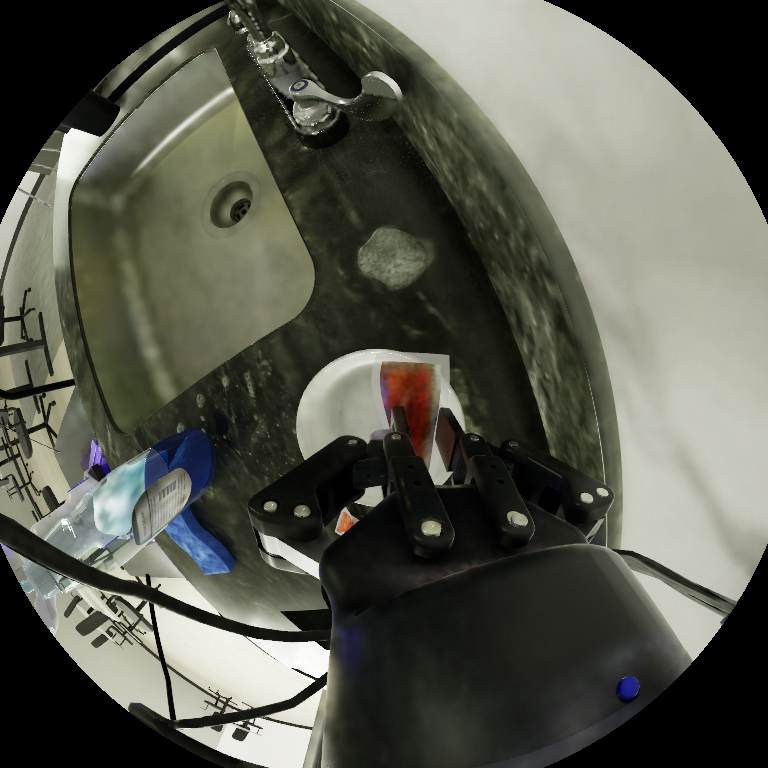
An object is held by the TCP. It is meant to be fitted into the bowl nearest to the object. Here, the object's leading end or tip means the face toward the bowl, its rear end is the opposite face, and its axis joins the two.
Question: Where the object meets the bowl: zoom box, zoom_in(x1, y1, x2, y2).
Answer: zoom_in(220, 210, 600, 590)
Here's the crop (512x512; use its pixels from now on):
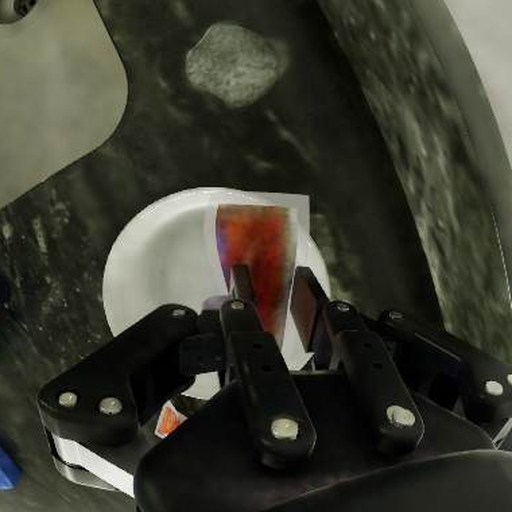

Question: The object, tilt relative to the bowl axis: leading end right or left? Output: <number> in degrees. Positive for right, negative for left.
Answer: -6

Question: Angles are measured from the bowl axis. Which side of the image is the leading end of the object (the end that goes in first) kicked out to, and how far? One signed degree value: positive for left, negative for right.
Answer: 6°

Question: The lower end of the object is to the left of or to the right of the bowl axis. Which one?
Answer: Right

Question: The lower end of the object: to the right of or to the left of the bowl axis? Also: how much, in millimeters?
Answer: Right, 15.4 mm

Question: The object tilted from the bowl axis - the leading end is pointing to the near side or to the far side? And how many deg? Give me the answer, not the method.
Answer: Far side, 6 degrees

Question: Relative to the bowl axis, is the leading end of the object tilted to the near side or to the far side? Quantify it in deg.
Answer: Far side, 6 degrees

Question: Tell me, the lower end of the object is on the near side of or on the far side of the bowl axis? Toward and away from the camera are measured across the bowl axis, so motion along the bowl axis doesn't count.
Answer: Near side
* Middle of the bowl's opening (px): (213, 306)
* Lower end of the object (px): (248, 295)
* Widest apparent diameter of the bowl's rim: 220 px
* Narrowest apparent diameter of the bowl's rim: 202 px
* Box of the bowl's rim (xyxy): [107, 192, 325, 397]
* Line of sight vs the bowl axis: 23 degrees
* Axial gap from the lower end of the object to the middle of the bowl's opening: 14.5 mm
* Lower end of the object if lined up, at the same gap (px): (210, 317)
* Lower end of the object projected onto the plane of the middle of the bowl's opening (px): (248, 284)
